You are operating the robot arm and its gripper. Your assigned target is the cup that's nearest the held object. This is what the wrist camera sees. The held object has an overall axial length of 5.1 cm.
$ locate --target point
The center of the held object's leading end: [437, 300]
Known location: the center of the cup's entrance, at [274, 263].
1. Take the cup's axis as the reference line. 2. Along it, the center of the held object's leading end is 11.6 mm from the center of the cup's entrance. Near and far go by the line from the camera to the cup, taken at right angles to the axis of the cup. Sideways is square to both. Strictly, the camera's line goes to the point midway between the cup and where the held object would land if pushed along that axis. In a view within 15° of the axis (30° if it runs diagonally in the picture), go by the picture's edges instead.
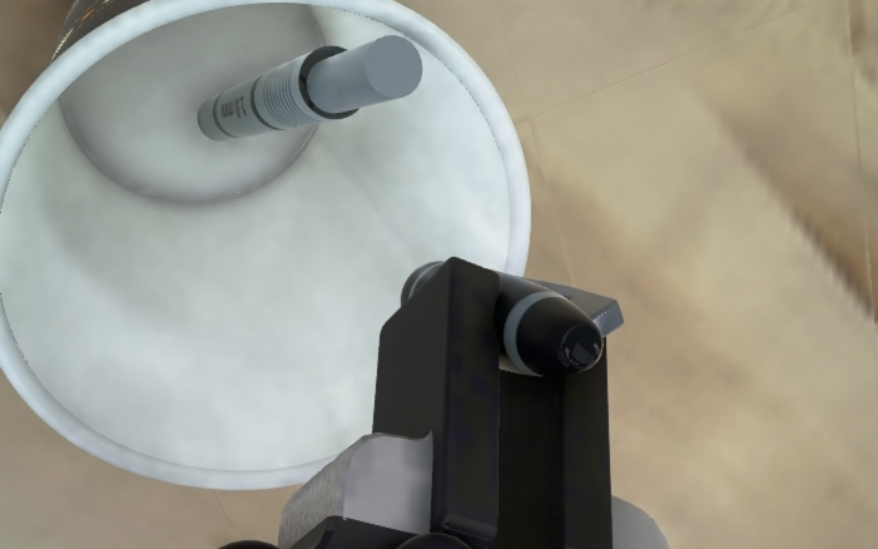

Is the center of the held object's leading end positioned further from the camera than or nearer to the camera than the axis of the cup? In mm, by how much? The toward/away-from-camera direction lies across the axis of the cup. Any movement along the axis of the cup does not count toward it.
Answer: 13.1 mm further
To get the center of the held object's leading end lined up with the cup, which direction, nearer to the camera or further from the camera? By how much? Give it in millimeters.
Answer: 13.1 mm nearer
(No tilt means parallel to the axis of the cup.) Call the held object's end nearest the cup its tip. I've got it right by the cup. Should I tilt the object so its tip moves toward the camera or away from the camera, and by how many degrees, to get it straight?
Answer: Tip toward the camera, 18°
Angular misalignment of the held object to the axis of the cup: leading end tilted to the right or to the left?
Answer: Left
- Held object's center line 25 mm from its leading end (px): [498, 319]
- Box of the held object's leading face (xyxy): [399, 260, 475, 340]
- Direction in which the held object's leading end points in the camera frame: [-0.37, -0.10, 0.92]
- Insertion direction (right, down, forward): [-0.32, -0.45, 0.83]
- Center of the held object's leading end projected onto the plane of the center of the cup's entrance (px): [417, 269]
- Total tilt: 21°
